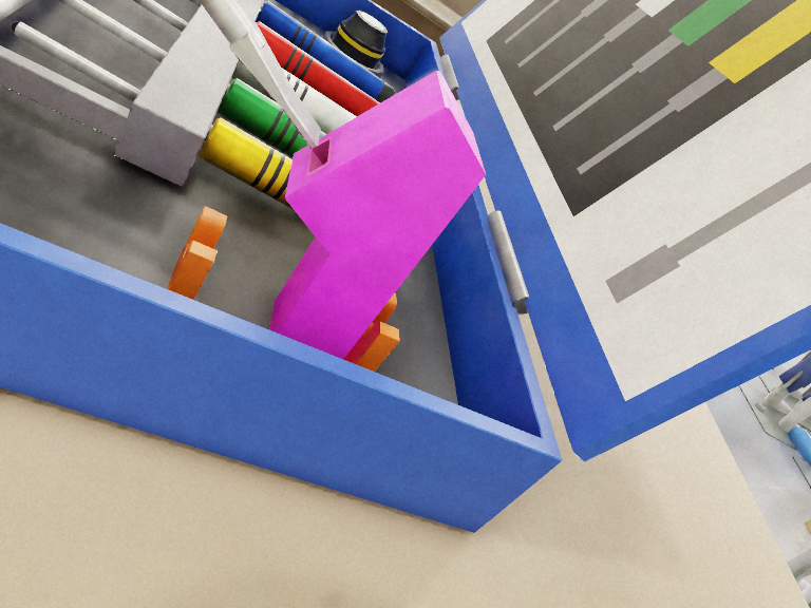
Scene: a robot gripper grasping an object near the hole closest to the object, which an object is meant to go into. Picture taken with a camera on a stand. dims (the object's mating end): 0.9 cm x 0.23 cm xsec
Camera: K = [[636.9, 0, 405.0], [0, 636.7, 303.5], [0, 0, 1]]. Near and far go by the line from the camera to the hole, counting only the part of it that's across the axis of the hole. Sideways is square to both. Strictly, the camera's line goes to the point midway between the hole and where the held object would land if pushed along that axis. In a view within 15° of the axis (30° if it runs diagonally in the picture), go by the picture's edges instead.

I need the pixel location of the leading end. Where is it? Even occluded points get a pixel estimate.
(316, 139)

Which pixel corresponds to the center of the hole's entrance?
(319, 155)

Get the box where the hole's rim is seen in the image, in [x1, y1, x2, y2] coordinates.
[308, 138, 329, 173]

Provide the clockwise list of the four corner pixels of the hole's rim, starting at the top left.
(312, 149), (329, 138), (327, 162), (308, 173)

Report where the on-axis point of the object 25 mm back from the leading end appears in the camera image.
(244, 38)

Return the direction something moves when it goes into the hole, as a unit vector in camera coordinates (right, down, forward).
[0.50, 0.66, 0.57]

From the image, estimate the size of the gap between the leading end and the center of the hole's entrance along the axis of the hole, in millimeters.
2.4 mm

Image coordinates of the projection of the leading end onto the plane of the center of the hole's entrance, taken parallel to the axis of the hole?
(322, 148)

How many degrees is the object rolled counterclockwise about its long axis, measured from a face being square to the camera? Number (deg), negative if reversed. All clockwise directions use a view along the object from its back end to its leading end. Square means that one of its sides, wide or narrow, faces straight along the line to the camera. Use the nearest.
-17.3

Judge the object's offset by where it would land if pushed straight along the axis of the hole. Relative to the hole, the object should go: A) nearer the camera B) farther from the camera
A

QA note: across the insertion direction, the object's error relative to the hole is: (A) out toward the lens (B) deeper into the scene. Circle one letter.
B

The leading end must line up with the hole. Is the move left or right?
left

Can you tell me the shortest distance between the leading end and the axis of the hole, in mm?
2.8 mm
